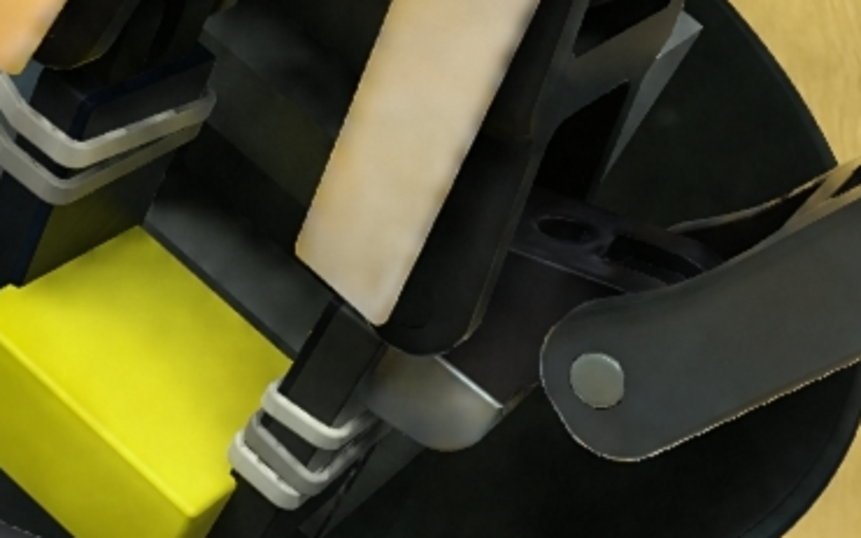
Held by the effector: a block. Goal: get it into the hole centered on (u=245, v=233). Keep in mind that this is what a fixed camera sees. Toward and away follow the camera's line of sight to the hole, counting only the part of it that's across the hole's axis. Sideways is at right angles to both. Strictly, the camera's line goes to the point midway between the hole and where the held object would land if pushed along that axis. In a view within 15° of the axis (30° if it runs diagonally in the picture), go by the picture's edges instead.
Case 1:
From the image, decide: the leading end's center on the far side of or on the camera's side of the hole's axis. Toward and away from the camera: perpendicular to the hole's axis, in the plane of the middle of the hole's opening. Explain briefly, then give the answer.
Leading end at [213, 354], hole at [245, 233]
Gap along the axis ≈ 22.6 mm
Pushed straight in, it lands at [326, 277]
Its miss has a component of 43.7 px towards the camera
Scale that way ≈ 5.47 px/mm
Offset = 43.7 / 5.47 = 8.0 mm
Answer: camera's side

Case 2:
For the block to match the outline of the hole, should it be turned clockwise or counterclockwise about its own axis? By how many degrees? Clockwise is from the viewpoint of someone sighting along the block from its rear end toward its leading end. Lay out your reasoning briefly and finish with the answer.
Across its leading end, its midline runs from [113, 264] to [315, 446]
Matched to the hole, that would run from [112, 265] to [316, 445]
So it's rolled about 0°
Answer: 0 deg

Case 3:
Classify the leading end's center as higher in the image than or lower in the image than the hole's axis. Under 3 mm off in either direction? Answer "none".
lower

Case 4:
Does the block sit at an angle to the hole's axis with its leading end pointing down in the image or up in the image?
down

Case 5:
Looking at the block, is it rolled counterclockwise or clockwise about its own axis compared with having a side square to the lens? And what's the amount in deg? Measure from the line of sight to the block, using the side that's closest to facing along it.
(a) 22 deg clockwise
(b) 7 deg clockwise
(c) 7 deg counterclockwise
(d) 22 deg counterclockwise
d

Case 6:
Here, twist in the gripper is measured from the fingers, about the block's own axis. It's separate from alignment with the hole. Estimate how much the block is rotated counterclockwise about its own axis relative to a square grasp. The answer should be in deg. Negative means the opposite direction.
-2
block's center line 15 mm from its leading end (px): [130, 405]
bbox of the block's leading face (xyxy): [91, 218, 343, 487]
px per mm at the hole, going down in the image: 7.8
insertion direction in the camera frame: [0.51, -0.42, 0.75]
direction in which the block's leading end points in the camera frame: [0.47, -0.37, 0.80]
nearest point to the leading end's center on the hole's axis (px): [127, 304]
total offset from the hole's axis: 13.1 mm
